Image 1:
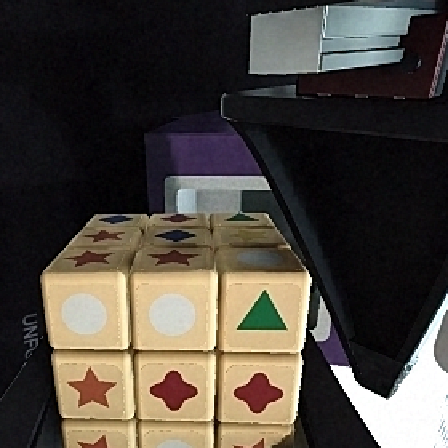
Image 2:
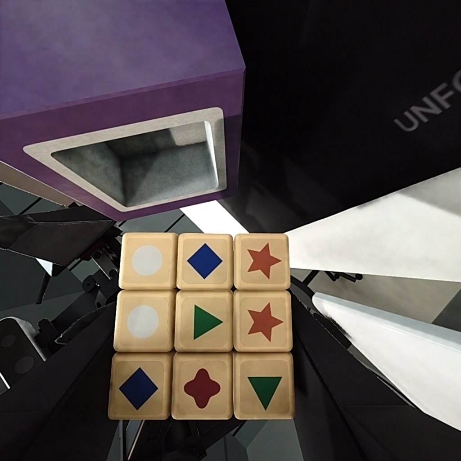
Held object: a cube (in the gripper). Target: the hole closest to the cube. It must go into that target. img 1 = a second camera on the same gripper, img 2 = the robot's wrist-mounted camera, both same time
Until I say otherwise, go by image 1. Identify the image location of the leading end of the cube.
x=179, y=292

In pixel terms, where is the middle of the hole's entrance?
x=248, y=261

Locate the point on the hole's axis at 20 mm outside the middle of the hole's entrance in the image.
x=241, y=281

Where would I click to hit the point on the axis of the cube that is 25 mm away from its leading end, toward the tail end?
x=177, y=325

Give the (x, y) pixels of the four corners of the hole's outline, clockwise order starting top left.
x=176, y=188, x=334, y=191, x=316, y=331, x=180, y=315

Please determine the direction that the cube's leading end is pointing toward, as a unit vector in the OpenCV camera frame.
[0.09, -0.38, 0.92]

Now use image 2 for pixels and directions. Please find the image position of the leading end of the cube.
x=211, y=240

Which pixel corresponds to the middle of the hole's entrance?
x=157, y=175

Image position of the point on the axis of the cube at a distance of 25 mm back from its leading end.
x=210, y=295

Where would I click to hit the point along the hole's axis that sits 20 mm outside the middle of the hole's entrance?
x=163, y=212

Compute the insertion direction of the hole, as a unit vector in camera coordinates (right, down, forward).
[-0.23, -0.95, 0.22]

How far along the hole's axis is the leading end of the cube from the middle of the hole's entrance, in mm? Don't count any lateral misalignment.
37.8 mm

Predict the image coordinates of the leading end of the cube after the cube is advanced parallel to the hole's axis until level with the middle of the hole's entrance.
x=196, y=169

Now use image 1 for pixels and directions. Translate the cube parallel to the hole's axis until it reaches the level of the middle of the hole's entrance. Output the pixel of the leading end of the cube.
x=202, y=253

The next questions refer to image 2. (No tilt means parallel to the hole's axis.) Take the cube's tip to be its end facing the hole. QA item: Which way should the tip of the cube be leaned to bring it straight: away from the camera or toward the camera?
The tip should be leaned 6° away from the camera.

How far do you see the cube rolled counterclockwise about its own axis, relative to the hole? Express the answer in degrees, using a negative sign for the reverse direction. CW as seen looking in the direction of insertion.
-1

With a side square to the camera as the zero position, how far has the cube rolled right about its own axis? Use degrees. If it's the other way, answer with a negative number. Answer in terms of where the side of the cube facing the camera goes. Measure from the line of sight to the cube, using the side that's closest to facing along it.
-4

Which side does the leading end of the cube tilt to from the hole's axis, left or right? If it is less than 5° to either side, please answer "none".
right

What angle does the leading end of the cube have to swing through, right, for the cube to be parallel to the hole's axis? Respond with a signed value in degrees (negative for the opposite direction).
-12

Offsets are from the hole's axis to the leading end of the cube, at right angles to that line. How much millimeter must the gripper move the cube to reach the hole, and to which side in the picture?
19.4 mm to the left

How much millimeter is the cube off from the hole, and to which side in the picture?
19.4 mm to the right
